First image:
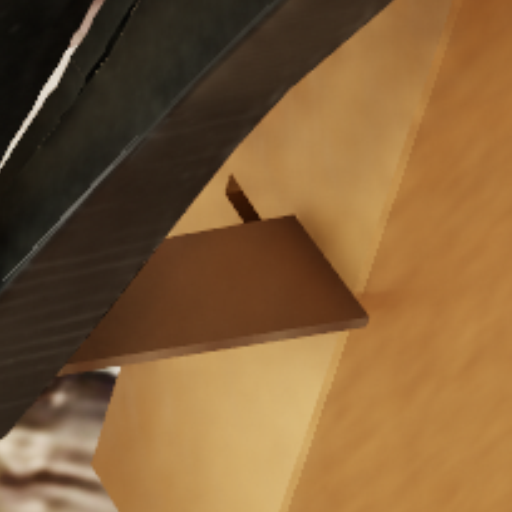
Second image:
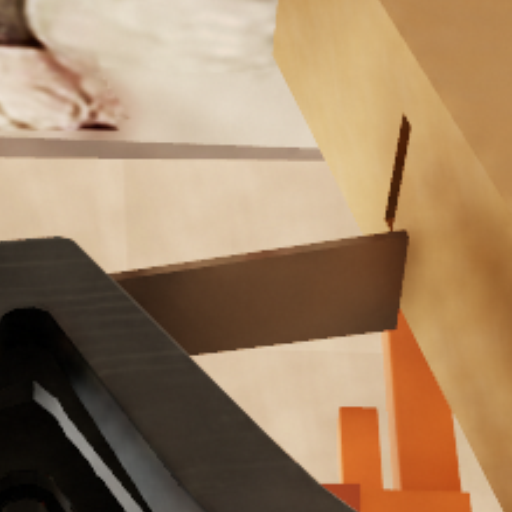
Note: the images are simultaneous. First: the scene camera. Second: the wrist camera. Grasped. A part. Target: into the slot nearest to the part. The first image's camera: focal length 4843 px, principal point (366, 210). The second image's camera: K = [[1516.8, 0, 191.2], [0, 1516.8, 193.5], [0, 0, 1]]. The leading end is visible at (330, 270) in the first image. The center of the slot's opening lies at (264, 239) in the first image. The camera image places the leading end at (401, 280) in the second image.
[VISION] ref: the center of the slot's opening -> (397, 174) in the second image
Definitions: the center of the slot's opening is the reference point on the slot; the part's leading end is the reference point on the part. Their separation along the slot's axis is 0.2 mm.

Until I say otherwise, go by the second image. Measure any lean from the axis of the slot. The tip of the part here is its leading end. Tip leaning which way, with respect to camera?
Toward the camera.

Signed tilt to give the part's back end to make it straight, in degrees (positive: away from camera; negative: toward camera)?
-2°
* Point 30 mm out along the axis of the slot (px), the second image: (81, 217)
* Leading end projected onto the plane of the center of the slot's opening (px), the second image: (403, 280)
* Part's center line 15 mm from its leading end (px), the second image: (248, 303)

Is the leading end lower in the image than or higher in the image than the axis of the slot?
Lower

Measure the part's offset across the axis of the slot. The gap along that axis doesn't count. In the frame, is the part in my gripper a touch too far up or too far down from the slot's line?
down
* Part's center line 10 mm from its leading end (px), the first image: (212, 291)

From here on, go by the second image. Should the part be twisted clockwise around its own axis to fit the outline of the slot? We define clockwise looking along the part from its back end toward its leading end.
Yes

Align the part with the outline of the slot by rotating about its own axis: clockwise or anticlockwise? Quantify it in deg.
2 deg clockwise

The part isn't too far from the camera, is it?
Yes, it is.
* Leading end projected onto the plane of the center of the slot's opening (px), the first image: (332, 269)
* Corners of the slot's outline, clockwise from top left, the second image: (403, 112), (411, 126), (391, 234), (384, 219)
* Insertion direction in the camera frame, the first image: [0.86, -0.12, 0.49]
